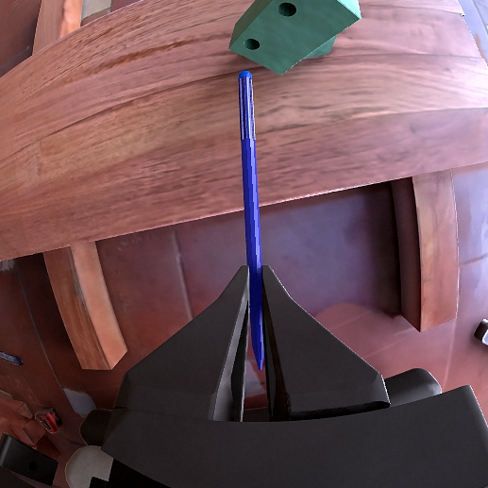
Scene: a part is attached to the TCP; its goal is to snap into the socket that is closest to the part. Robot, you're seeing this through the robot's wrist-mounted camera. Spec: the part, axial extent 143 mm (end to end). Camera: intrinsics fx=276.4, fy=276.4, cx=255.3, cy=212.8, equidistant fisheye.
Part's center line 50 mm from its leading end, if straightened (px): (227, 163)
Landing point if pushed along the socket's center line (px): (252, 35)
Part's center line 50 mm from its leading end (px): (249, 168)
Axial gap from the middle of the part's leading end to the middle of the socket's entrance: 29.8 mm
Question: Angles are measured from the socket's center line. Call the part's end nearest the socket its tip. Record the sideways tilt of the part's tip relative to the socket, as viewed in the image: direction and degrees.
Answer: Left, 11.2°
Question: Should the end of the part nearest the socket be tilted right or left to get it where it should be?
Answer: right
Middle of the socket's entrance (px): (251, 44)
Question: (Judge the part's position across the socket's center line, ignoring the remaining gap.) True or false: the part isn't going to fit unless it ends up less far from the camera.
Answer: False
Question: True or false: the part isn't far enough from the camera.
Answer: True
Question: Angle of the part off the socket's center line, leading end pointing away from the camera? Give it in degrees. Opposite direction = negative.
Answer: -5.0
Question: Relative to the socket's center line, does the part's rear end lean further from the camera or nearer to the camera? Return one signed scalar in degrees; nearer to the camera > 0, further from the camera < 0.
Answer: -5.0
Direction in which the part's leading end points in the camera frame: [-0.05, -1.00, 0.08]
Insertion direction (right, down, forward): [0.13, -0.97, 0.19]
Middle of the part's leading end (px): (244, 73)
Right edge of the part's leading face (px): (251, 73)
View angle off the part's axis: 56.2°
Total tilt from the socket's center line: 12.2°
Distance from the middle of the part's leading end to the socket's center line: 7.5 mm
